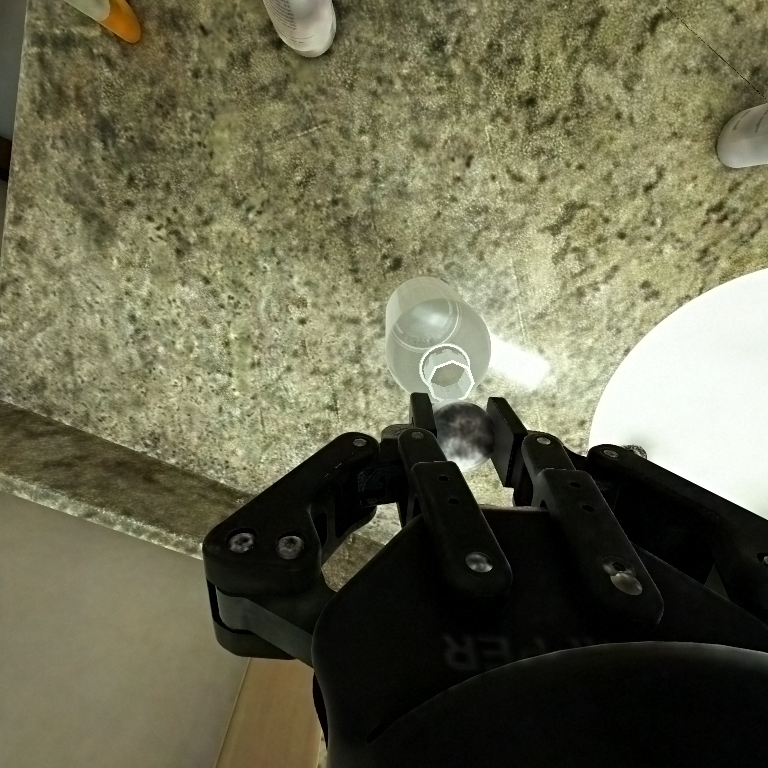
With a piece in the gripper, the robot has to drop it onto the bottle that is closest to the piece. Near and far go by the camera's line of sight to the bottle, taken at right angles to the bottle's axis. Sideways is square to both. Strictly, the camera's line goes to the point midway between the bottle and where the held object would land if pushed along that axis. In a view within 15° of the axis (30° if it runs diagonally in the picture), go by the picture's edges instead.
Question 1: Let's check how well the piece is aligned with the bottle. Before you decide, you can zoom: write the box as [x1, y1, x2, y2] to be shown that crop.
[350, 300, 540, 490]
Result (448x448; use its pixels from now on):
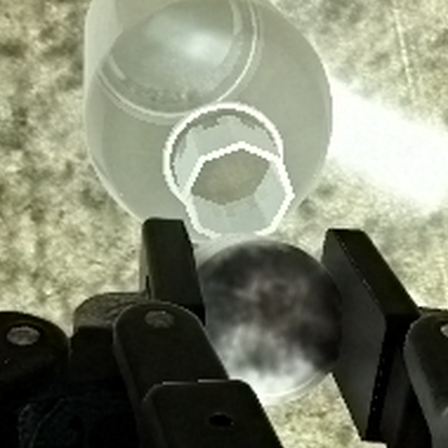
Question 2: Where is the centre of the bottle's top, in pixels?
(237, 195)
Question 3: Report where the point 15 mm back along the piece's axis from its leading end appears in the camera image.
(256, 319)
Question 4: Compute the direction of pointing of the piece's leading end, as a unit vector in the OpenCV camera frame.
[0.00, -0.01, 1.00]
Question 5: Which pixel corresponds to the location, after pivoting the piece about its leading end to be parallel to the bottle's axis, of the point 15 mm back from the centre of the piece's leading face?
(254, 348)
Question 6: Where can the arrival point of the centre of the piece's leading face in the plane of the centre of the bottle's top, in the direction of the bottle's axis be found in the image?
(225, 258)
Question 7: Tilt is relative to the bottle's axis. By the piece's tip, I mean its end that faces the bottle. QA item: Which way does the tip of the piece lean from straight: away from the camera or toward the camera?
The tip leans 19° away from the camera.
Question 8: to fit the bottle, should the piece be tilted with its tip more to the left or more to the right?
right
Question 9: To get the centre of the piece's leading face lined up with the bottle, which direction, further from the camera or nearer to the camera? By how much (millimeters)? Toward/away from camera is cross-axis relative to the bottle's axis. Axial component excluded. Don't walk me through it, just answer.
12.8 mm nearer
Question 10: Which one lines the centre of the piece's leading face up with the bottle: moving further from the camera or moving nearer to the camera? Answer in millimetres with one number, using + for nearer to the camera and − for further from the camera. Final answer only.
12.8
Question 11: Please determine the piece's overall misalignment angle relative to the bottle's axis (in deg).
21
